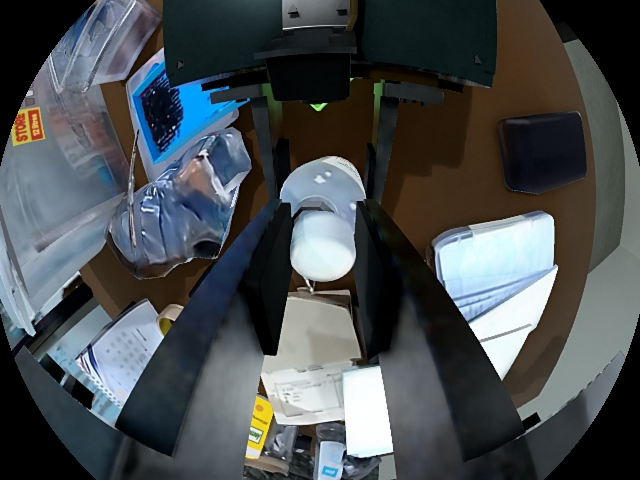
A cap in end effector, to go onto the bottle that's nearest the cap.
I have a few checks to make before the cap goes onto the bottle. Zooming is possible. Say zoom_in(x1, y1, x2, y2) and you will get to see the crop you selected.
zoom_in(250, 160, 390, 300)
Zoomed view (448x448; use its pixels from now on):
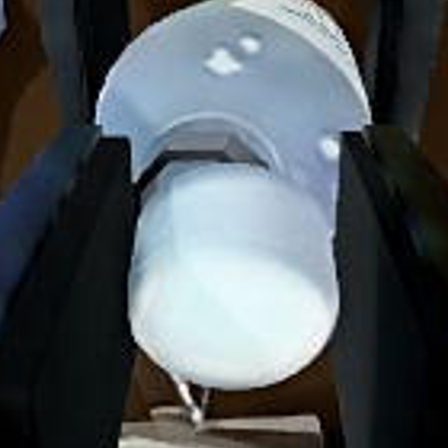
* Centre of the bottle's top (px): (196, 216)
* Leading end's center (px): (233, 245)
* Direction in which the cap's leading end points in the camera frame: [0.02, -0.65, 0.76]
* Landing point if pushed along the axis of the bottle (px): (236, 231)
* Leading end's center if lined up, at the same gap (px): (191, 229)
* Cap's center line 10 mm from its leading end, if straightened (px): (221, 283)
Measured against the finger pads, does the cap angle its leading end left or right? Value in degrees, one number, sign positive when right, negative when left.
0
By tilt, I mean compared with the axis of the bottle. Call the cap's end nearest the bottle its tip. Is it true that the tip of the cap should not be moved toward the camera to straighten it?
Yes
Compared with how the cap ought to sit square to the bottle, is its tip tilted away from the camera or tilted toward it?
Toward it
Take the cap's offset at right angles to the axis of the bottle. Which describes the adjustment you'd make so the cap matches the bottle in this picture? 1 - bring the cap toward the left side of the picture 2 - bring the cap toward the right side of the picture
1
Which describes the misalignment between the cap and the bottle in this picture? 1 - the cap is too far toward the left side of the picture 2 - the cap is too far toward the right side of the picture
2
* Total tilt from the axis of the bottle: 18 degrees
